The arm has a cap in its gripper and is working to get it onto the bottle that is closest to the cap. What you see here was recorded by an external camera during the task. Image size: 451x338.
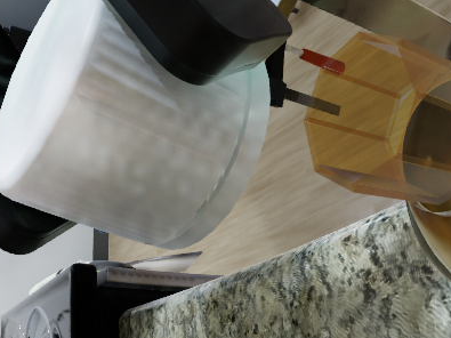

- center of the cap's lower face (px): (193, 140)
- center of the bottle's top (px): (357, 108)
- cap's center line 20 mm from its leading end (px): (67, 86)
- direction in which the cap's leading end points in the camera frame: [0.71, 0.38, 0.59]
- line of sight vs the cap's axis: 59 degrees
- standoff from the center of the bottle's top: 24.2 mm
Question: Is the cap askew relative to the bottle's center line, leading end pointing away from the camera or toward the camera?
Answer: away
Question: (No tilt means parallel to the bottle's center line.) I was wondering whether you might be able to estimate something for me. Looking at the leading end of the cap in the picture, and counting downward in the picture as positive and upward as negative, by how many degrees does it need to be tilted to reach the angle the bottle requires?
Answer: -9°
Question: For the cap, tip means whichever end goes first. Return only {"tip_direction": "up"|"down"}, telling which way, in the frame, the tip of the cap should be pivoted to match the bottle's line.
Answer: {"tip_direction": "up"}
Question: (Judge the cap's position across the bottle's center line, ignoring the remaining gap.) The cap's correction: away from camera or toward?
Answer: Toward the camera.
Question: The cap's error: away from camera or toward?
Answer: Away from the camera.
